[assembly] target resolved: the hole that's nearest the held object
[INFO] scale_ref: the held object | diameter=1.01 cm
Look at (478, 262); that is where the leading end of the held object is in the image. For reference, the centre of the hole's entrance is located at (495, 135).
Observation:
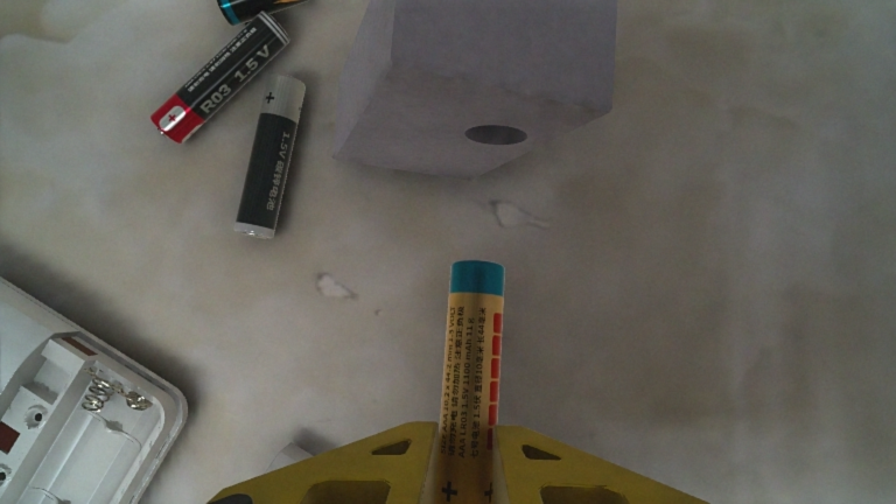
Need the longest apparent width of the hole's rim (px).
63
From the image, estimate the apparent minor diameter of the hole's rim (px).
19
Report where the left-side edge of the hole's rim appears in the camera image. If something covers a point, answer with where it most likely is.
(464, 133)
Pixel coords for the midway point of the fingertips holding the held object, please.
(465, 450)
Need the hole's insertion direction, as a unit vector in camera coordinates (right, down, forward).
[0.07, -0.99, 0.09]
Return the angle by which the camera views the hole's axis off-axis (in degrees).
72
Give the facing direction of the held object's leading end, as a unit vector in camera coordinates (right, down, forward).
[0.07, -0.98, 0.19]
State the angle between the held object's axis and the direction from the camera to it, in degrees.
80
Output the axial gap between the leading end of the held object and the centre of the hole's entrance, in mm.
25
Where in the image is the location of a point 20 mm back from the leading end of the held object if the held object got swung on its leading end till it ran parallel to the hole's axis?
(470, 371)
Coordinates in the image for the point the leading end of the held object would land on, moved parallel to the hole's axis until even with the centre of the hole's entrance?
(487, 132)
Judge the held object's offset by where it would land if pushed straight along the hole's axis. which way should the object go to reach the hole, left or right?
right
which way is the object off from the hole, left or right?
left
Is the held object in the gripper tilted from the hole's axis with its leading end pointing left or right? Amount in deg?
1° left
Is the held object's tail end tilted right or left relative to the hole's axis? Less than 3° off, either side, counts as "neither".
neither
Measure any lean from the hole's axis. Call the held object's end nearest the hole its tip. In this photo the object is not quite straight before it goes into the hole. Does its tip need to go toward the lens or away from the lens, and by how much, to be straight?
Toward the lens, 6°
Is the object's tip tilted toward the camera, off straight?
No.
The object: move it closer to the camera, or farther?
Farther
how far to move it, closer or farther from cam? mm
farther, 2 mm
